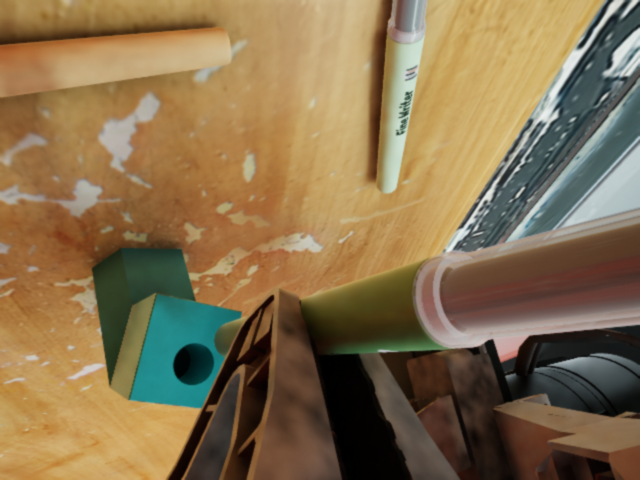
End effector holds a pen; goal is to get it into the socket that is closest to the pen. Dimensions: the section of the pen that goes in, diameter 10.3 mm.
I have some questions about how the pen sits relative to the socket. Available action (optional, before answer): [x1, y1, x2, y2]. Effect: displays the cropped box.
[160, 260, 310, 410]
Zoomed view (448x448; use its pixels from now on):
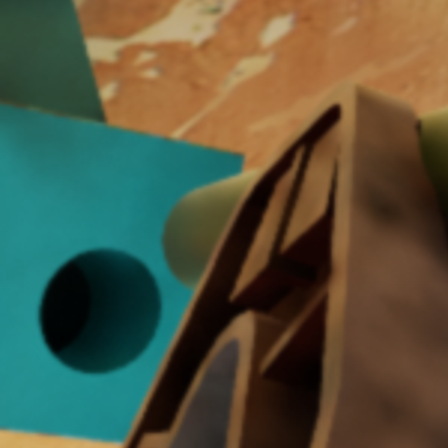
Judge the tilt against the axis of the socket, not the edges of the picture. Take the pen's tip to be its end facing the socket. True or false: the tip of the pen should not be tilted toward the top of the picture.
False
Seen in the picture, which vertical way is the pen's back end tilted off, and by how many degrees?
Up, 3°
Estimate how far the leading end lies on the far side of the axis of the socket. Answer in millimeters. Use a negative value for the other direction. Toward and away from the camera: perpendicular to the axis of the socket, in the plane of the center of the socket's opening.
5
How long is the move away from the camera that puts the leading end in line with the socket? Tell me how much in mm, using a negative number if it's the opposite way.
-5
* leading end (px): (209, 240)
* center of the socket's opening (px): (101, 310)
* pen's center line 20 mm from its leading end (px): (298, 224)
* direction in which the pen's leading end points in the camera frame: [-0.51, 0.24, 0.83]
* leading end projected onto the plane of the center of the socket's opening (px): (159, 242)
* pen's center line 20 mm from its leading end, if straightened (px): (294, 236)
